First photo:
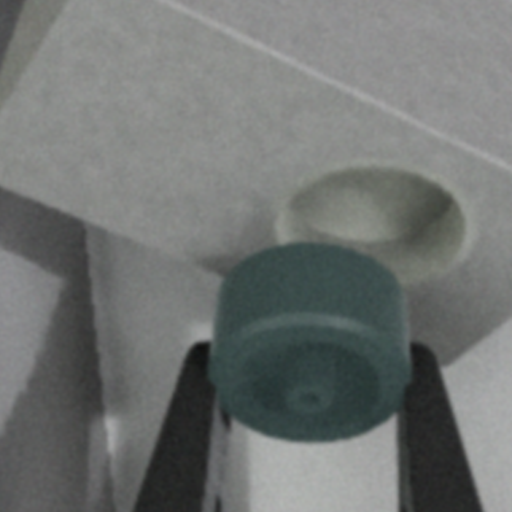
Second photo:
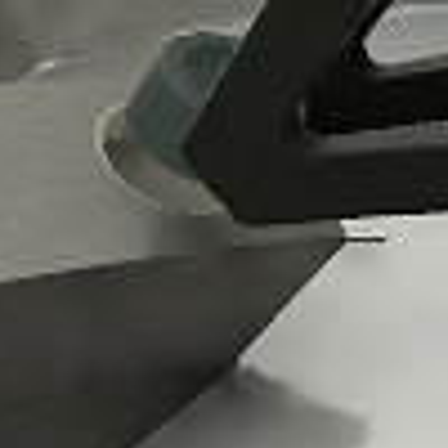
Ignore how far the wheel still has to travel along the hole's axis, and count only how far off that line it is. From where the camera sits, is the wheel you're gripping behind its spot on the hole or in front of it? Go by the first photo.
Behind
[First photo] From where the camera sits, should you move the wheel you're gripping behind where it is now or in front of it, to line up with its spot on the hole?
In front
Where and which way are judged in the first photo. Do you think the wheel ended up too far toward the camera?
No
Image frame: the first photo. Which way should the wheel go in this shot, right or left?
It should go right.
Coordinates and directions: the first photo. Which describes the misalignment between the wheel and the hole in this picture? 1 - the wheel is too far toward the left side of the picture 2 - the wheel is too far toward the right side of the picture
1
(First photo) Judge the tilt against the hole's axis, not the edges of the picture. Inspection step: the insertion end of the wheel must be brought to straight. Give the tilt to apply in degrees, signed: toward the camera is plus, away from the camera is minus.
4°
